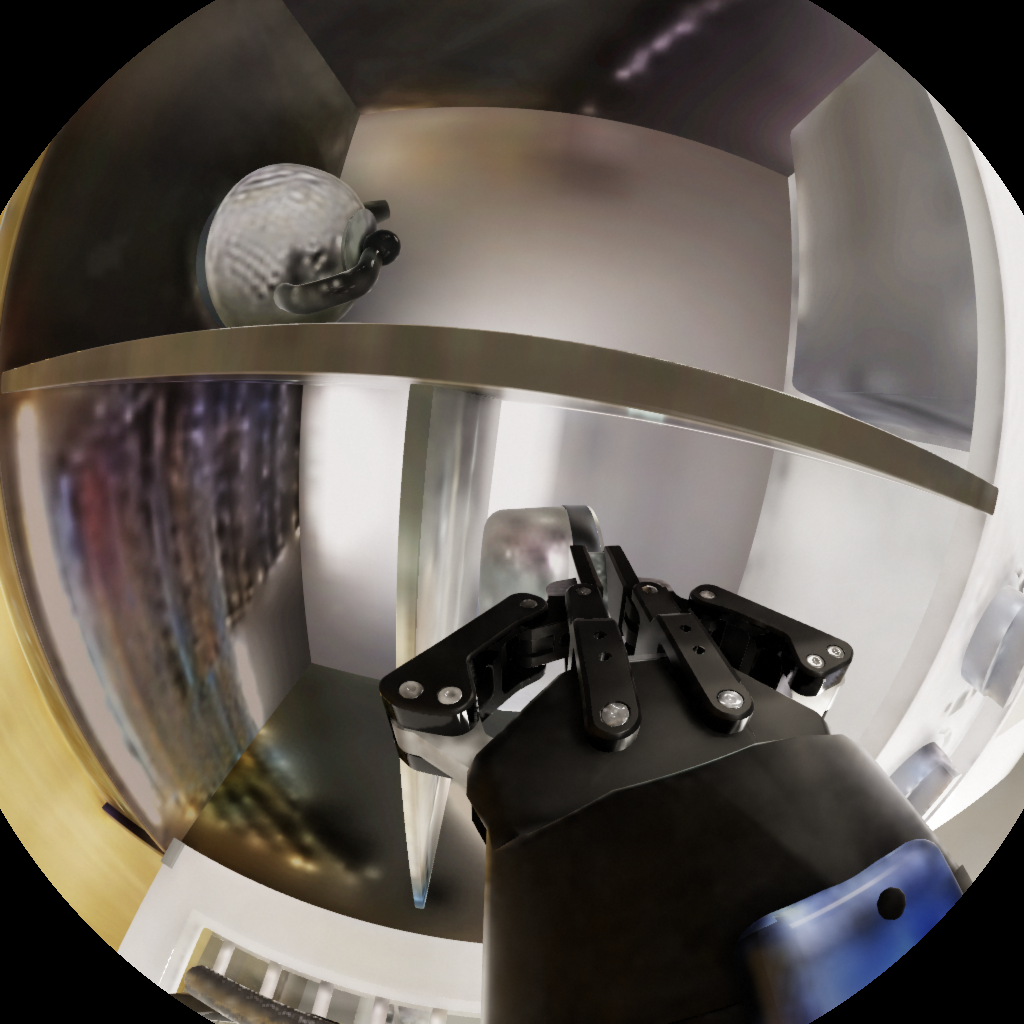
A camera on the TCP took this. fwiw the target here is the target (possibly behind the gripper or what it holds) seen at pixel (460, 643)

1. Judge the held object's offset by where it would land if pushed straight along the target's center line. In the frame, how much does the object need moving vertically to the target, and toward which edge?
22.5 mm, toward the bottom edge
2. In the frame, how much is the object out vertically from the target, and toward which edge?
22.5 mm, toward the top edge
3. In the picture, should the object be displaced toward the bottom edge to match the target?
Yes
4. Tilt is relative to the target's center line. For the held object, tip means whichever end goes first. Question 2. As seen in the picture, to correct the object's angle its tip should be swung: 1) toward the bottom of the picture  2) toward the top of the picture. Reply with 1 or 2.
2
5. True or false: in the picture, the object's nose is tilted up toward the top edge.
False
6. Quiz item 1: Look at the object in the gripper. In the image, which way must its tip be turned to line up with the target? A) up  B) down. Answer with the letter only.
A
